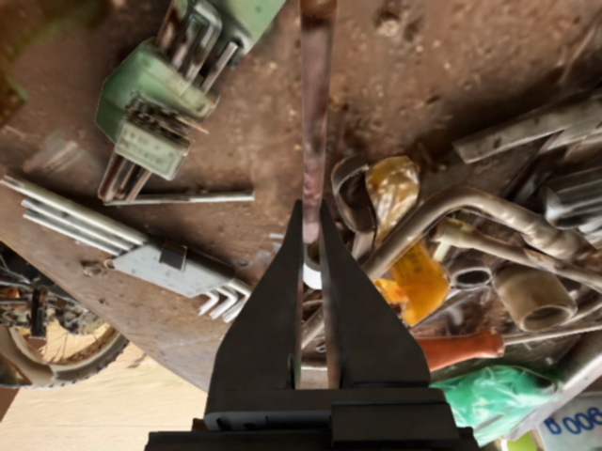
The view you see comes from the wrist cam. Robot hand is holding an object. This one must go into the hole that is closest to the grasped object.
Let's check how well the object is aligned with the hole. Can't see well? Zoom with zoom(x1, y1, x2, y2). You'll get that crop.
zoom(280, 180, 380, 280)
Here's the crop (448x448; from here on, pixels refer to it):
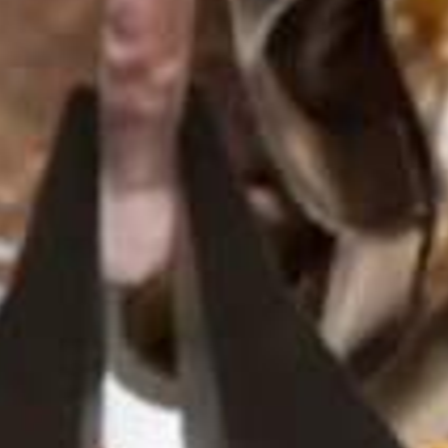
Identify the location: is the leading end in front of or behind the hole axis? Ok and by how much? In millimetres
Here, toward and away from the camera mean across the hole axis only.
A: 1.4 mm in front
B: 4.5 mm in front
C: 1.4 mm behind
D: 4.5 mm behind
D
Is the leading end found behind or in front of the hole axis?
Behind
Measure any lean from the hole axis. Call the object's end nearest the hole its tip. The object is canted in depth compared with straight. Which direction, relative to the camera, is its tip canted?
Toward the camera
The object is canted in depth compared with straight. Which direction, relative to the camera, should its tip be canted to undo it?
Away from the camera
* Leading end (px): (133, 259)
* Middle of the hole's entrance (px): (189, 316)
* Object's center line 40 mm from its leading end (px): (139, 83)
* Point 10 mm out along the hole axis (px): (193, 289)
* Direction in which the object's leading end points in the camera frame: [0.01, 0.42, 0.91]
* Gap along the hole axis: 4.8 mm
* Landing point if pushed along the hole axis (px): (133, 272)
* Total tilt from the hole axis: 4.1°
